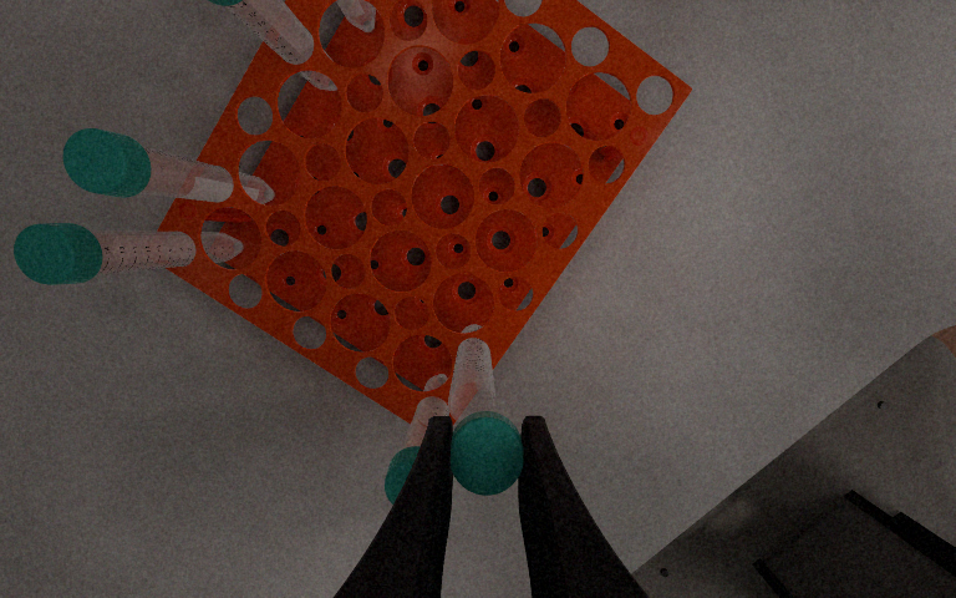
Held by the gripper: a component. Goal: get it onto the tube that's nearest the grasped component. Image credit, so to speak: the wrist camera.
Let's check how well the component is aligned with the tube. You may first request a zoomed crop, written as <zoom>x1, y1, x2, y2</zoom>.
<zoom>390, 360, 590, 560</zoom>
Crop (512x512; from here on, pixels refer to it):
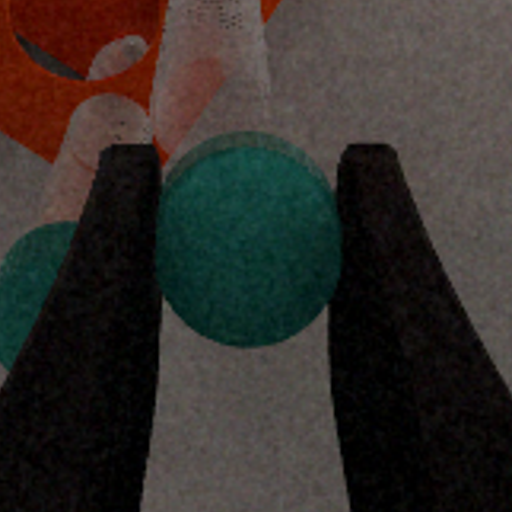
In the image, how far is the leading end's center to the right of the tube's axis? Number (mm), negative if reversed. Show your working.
Leading end at [246, 226], tube at [210, 112]
Gap along the axis ≈ 24.7 mm
Pushed straight on, it lands at [243, 135]
Its miss has a component of 33.5 px right
Scale that way ≈ 7.33 px/mm
Offset = 33.5 / 7.33 = 4.6 mm
Answer: 4.6
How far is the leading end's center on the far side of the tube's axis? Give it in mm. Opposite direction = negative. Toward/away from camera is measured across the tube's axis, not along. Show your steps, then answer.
Leading end at [246, 226], tube at [210, 112]
Gap along the axis ≈ 24.7 mm
Pushed straight on, it lands at [243, 135]
Its miss has a component of 22.4 px to the far side
Scale that way ≈ 7.01 px/mm
Offset = 22.4 / 7.01 = 3.2 mm
Answer: 3.2
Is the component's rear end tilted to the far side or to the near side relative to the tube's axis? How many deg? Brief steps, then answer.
If it were straight, the component would be seen about 28° from end-on
It's seen about 12° from end-on
Its rear end leans 28 - 12 = 16° to the near side, so its leading end points to the far side
Answer: near side, 16°
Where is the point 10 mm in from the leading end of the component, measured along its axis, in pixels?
[247, 246]
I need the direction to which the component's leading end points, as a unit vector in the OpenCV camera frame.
[0.01, 0.14, 0.99]
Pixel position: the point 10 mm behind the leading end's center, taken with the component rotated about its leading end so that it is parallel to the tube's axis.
[247, 274]
